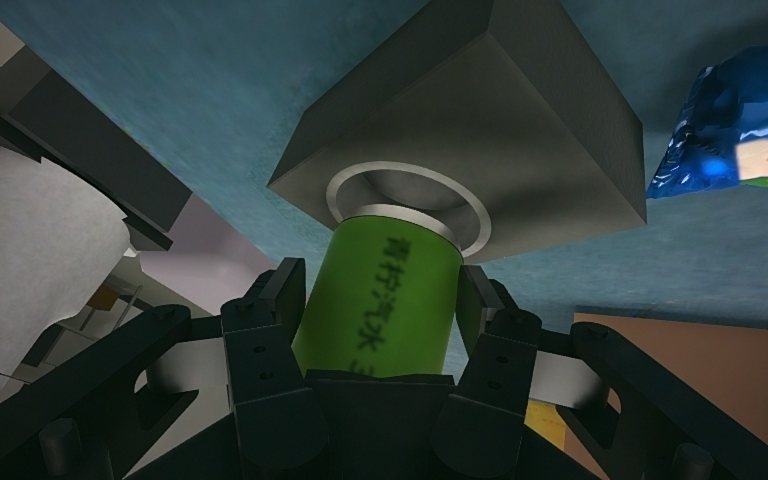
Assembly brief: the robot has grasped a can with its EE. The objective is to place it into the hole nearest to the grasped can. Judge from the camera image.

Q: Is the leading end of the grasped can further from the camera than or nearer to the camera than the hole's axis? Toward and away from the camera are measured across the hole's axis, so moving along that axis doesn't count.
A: further
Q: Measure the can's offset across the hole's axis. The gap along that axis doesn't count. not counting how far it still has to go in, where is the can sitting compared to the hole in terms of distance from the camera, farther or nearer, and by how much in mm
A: farther, 10.4 mm
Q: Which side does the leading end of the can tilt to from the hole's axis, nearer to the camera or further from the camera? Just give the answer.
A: nearer
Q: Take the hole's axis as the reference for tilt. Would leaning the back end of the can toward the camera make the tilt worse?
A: No
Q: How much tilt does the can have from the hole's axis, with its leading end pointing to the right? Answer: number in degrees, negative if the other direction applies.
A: 0.2
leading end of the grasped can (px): (402, 236)
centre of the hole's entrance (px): (406, 218)
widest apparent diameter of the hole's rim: 149 px
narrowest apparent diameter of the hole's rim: 80 px
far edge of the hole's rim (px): (396, 251)
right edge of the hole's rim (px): (477, 239)
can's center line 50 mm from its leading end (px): (368, 353)
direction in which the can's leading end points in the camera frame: [0.27, -0.86, 0.43]
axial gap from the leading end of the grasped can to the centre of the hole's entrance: 2.4 mm
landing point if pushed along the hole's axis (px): (403, 231)
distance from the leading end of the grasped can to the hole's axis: 10.4 mm
